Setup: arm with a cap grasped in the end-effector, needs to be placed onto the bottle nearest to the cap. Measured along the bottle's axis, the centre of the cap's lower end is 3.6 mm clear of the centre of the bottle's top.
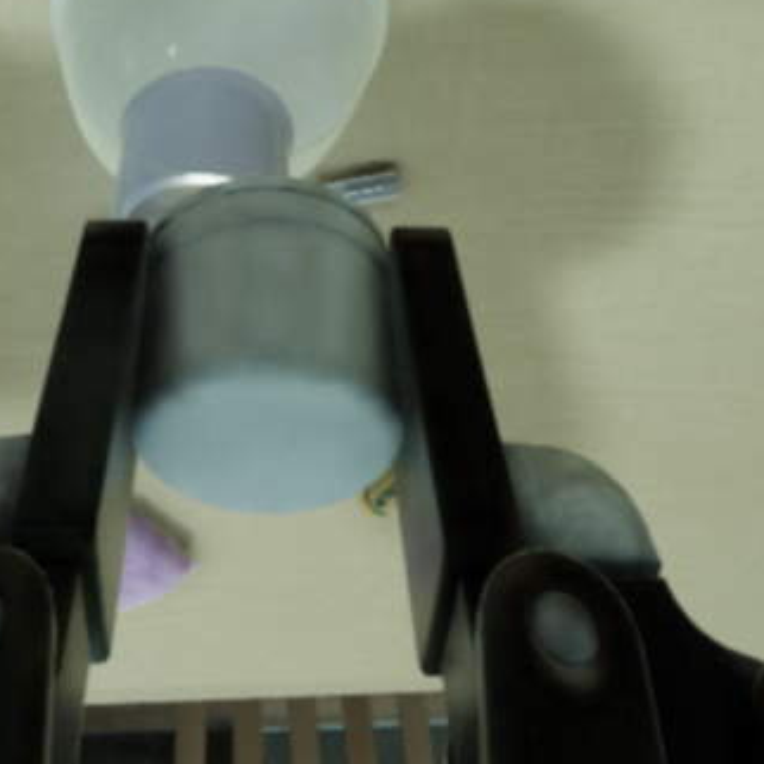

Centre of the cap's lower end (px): (264, 258)
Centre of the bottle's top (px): (200, 247)
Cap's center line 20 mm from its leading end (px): (262, 411)
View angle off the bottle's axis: 45°
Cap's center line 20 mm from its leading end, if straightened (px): (265, 398)
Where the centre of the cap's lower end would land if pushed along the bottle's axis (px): (264, 238)

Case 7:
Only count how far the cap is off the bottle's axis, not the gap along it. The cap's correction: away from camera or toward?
Away from the camera.

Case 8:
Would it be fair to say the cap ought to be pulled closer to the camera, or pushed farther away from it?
pushed

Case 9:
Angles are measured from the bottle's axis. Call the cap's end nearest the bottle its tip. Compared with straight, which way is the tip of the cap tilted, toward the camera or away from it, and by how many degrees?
Toward the camera, 6°

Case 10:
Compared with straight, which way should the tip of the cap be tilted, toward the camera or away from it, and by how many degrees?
Away from the camera, 6°
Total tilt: 6°
